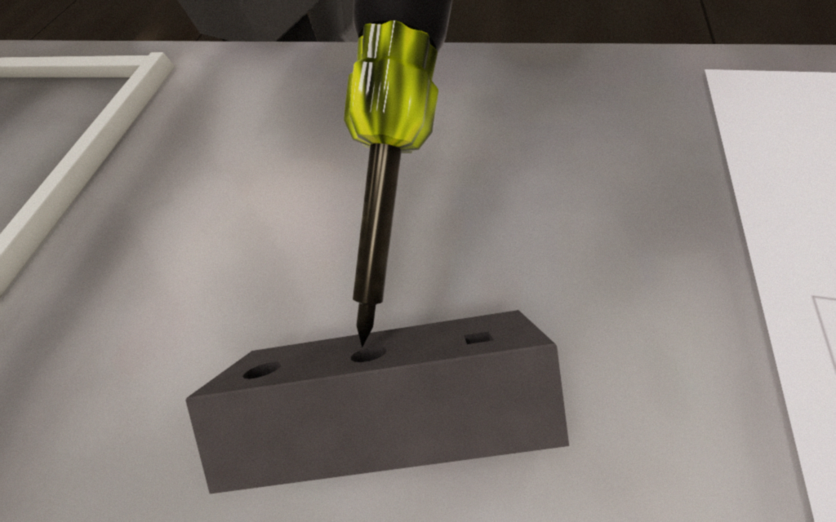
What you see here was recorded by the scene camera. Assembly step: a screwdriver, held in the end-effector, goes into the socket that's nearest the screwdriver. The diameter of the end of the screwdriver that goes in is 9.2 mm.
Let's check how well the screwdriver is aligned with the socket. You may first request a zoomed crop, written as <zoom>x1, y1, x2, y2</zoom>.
<zoom>290, 260, 420, 390</zoom>
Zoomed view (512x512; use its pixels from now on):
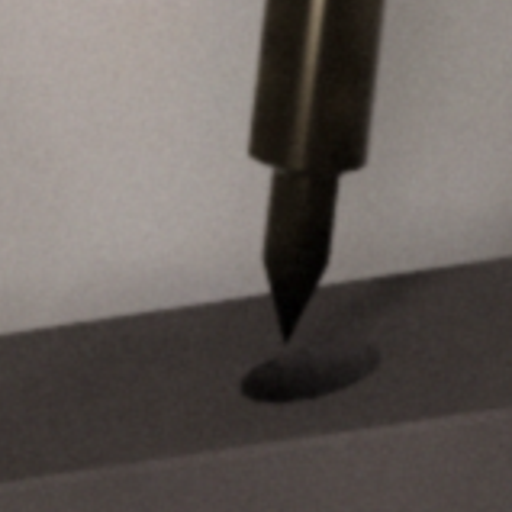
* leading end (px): (285, 346)
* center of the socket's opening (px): (311, 370)
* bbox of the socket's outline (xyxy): [240, 341, 383, 403]
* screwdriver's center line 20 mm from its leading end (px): (315, 93)
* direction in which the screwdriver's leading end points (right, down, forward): [-0.13, 0.99, 0.09]
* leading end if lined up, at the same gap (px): (310, 364)
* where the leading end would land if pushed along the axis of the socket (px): (286, 352)
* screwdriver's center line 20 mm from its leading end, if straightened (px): (237, 95)
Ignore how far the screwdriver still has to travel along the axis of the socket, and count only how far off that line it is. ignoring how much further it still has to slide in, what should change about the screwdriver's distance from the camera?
make it closer
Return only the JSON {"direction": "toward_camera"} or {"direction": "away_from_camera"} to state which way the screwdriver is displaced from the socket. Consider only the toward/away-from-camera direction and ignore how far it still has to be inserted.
{"direction": "away_from_camera"}
